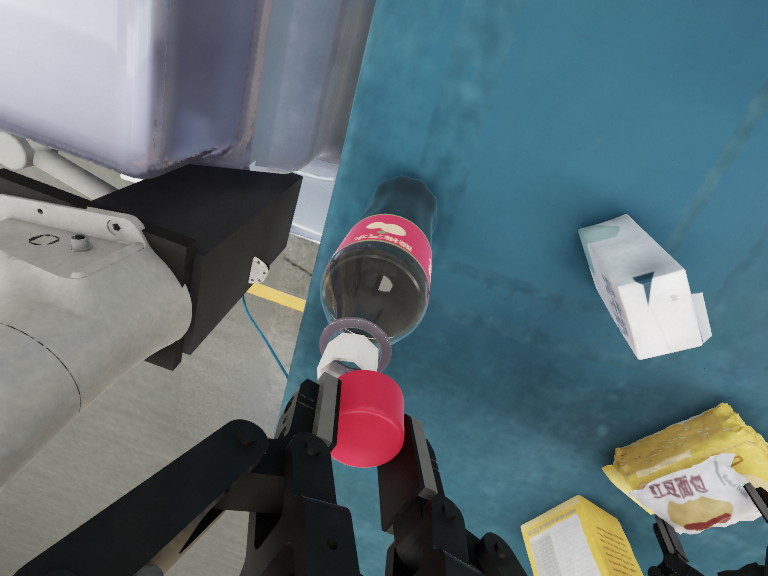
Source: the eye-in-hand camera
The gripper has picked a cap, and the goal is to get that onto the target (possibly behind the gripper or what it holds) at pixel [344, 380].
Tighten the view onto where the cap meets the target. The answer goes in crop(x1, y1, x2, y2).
crop(300, 320, 470, 490)
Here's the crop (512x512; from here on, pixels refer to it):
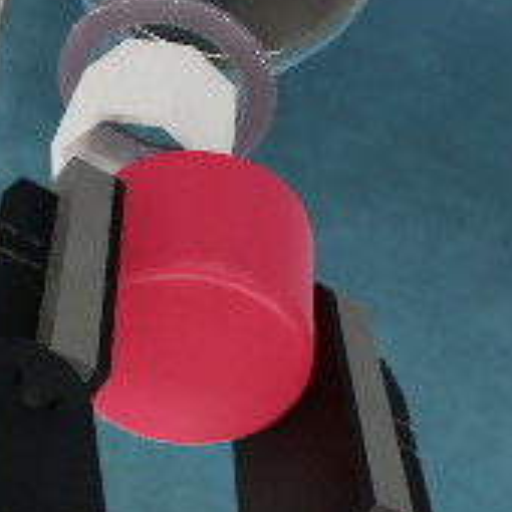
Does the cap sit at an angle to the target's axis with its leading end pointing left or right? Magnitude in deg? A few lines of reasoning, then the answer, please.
Leading end at [196, 241]
20 mm back along its center line: [185, 361]
If it were straight, that would be at [164, 361]
The difference has a component of 19.6 px right
At about 8.56 px/mm, that's 19.6 / 8.56 = 2.3 mm
Its rear end leans asin(2.3 / 20) = 7° that way, so its leading end points left
Answer: left, 7 degrees
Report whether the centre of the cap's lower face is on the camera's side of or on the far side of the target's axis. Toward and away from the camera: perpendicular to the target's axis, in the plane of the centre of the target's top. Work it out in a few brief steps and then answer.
Leading end at [196, 241], target at [133, 181]
Gap along the axis ≈ 11.3 mm
Pushed straight on, it lands at [211, 184]
Its miss has a component of 19.9 px towards the camera
Scale that way ≈ 5.47 px/mm
Offset = 19.9 / 5.47 = 3.6 mm
Answer: camera's side
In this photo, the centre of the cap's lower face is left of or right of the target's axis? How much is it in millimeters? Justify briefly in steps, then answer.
Leading end at [196, 241], target at [133, 181]
Gap along the axis ≈ 11.3 mm
Pushed straight on, it lands at [211, 184]
Its miss has a component of 75.7 px right
Scale that way ≈ 7.22 px/mm
Offset = 75.7 / 7.22 = 10.5 mm
Answer: right, 10.5 mm
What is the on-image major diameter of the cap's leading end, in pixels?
231 px
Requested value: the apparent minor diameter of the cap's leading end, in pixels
175 px
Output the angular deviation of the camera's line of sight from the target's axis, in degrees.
43 degrees
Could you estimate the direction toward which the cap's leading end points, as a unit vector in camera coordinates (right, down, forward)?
[0.03, -0.47, 0.88]
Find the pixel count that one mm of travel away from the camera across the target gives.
5.4
